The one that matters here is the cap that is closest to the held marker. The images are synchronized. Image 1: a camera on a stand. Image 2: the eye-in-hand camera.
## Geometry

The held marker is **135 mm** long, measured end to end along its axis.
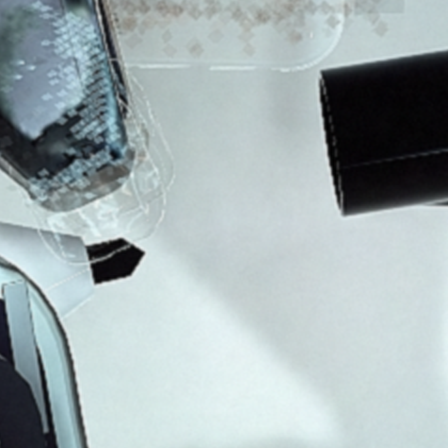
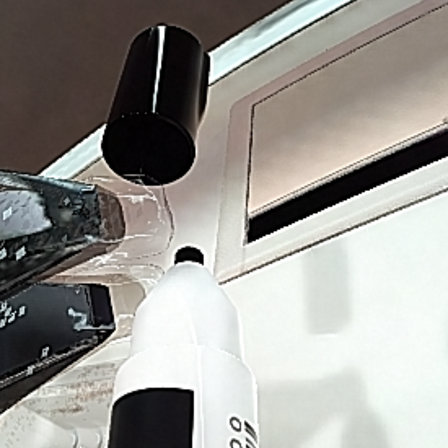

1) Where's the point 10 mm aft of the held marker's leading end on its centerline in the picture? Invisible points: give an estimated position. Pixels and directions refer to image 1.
(49, 275)
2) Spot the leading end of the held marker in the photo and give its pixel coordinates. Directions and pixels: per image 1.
(145, 252)
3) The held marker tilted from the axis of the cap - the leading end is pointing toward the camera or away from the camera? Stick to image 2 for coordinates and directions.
Away
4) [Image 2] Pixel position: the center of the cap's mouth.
(147, 151)
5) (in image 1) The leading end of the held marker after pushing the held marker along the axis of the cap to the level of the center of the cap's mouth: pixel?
(341, 221)
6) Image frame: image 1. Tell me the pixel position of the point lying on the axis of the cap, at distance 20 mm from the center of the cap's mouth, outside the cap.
(134, 175)
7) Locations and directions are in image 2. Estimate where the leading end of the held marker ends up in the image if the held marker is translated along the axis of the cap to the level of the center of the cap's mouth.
(198, 156)
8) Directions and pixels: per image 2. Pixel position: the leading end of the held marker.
(189, 247)
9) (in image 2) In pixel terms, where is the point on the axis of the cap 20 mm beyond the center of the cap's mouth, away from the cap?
(130, 241)
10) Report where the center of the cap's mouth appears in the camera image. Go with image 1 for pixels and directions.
(330, 143)
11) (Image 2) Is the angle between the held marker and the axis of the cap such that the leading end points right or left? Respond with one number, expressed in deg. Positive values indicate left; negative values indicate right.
3
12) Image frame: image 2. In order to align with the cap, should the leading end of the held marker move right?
No
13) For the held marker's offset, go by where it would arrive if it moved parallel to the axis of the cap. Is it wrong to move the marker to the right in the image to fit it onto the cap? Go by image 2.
Yes
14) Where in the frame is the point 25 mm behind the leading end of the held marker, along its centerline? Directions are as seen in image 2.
(184, 401)
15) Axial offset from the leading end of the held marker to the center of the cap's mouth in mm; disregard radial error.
20 mm
